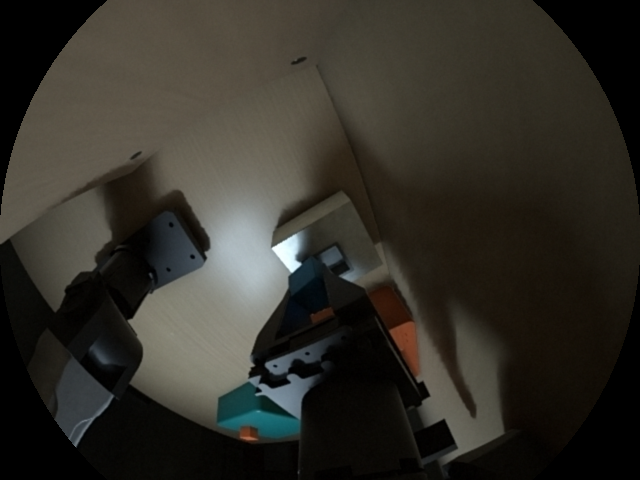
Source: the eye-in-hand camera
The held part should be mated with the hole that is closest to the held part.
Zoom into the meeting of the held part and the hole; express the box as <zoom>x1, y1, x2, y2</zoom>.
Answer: <zoom>230, 190, 380, 340</zoom>
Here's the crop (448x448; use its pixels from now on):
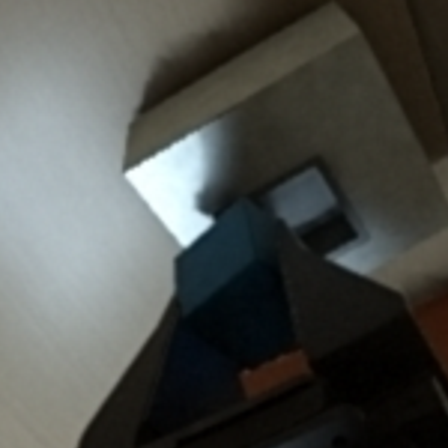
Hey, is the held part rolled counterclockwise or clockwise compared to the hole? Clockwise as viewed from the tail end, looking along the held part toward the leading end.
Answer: counterclockwise
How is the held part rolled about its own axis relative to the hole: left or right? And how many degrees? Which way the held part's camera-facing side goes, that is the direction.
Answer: left, 14°
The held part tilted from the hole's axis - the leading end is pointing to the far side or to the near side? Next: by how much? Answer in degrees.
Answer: near side, 1°
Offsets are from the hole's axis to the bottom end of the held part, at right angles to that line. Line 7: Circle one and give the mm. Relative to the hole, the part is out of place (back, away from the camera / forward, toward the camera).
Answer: Forward, toward the camera, 5.5 mm
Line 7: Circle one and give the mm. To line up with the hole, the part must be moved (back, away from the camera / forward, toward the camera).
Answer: Back, away from the camera, 5.5 mm
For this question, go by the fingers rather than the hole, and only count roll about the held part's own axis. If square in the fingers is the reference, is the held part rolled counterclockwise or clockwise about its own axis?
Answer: counterclockwise
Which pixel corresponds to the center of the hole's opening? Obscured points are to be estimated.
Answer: [294, 228]
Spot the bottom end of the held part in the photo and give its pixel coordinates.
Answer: [242, 253]
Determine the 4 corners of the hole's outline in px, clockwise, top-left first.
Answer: [224, 217], [315, 166], [359, 237], [275, 283]
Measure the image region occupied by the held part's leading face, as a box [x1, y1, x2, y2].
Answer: [171, 194, 311, 306]
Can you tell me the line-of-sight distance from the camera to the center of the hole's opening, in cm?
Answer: 21.3 cm
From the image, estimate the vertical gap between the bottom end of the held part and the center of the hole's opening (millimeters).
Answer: 14.7 mm
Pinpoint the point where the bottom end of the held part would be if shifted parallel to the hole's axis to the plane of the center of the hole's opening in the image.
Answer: [237, 226]
